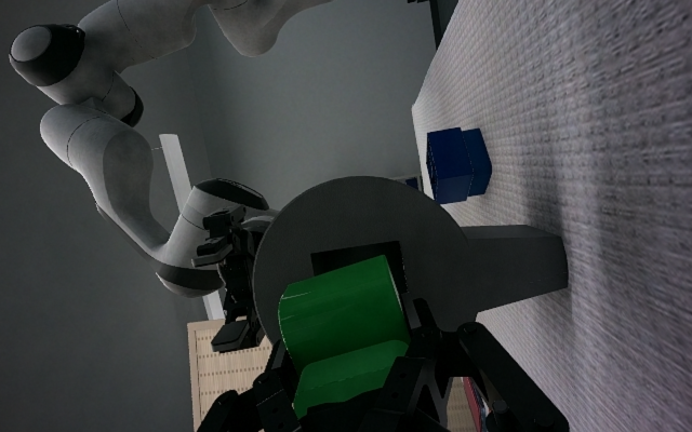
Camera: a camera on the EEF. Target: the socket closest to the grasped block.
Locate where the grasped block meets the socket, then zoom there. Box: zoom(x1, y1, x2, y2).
zoom(260, 200, 480, 420)
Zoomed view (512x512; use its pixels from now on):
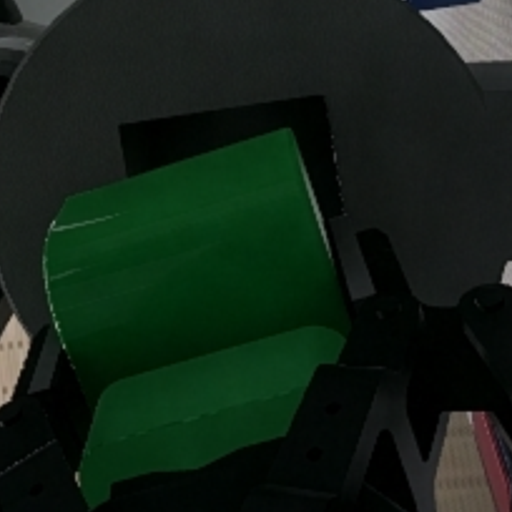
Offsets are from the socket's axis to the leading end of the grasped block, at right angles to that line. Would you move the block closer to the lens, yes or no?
Yes
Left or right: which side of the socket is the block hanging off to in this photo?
left
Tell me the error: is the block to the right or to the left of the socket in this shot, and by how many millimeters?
To the left, 2.0 millimeters
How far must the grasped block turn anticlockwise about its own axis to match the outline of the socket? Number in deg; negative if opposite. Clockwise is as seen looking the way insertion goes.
-9
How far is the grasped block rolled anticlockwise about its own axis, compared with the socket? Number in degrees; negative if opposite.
9
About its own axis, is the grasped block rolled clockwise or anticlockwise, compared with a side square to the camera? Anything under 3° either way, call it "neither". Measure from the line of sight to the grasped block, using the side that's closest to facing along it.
Anticlockwise
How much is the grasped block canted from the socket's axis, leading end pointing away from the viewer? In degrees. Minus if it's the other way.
-2
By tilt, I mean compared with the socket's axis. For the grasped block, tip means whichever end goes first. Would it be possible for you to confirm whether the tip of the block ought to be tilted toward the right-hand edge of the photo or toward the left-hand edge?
It ought to be tilted toward the right-hand edge.
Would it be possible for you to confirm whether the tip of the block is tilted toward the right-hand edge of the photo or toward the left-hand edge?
It is tilted toward the left-hand edge.
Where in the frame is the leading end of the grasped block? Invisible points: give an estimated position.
(214, 270)
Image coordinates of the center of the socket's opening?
(236, 211)
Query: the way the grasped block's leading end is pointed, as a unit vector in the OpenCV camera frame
[0.05, -0.17, 0.98]
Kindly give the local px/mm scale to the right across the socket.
3.3
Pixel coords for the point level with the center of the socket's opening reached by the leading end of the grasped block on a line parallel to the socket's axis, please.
(226, 226)
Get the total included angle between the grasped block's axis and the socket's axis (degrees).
5°
